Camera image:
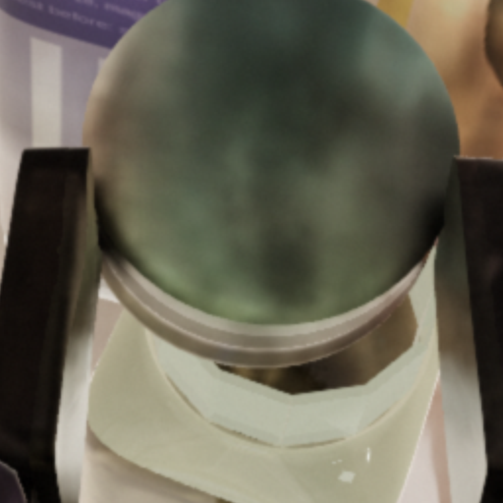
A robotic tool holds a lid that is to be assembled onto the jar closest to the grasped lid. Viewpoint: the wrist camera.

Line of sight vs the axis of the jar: 31°

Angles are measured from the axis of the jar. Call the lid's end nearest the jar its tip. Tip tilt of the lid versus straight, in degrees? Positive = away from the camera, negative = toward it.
+11°

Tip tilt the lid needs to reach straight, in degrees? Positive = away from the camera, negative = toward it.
-11°
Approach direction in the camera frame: [-0.08, 0.63, 0.77]
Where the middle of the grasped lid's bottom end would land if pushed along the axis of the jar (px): x=249, y=251
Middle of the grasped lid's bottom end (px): x=260, y=189
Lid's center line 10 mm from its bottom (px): x=266, y=156
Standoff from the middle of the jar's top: 14.9 mm
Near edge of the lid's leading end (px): x=222, y=364
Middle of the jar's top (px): x=298, y=266

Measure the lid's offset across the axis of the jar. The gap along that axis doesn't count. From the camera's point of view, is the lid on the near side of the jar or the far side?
The far side.

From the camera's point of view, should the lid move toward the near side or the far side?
Toward the near side.
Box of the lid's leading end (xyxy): [82, 31, 437, 368]
